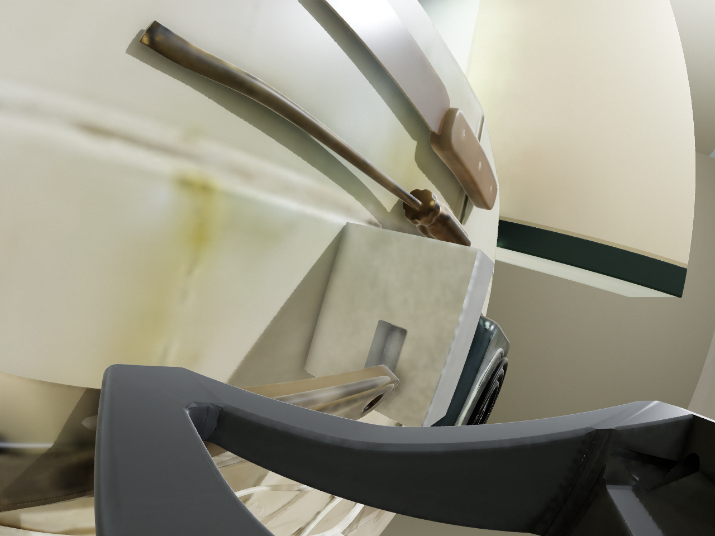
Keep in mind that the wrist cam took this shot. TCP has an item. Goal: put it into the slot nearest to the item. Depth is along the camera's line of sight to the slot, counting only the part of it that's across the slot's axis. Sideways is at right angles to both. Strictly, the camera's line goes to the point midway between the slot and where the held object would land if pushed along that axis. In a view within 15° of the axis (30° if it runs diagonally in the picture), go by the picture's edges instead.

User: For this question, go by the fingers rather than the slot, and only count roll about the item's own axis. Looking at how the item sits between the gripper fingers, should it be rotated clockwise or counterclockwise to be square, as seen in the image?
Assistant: Counterclockwise

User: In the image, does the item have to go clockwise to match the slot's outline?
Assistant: No.

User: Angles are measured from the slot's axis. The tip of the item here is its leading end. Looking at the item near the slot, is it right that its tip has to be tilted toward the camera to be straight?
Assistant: Yes

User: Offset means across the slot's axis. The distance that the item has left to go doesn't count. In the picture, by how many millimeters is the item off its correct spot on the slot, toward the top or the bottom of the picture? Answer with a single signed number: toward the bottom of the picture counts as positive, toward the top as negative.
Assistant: +12.6 mm

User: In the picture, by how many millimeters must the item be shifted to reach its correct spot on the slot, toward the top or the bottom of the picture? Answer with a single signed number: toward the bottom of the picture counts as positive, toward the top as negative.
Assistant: -12.6 mm
